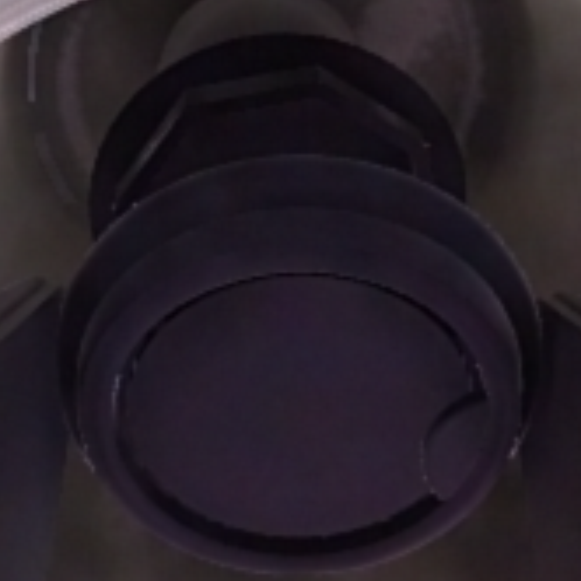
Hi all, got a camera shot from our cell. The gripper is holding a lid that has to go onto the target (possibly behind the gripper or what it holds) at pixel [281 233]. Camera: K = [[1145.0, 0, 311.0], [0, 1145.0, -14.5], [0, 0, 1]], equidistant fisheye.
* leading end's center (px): (298, 368)
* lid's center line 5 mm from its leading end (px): (300, 410)
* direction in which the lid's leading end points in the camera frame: [-0.03, -0.31, 0.95]
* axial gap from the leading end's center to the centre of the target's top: 20.8 mm
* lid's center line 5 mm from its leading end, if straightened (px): (304, 410)

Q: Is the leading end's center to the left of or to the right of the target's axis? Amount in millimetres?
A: 0.1 mm left

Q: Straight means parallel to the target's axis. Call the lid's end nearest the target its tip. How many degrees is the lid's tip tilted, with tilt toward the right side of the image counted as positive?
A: 4°

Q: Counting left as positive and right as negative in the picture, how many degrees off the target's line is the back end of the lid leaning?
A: 4°

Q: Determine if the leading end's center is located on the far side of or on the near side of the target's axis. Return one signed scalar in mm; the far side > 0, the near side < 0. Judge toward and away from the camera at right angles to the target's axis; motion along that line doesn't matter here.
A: -0.4

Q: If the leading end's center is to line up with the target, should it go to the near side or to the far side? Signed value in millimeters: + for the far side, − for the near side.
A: 0.4
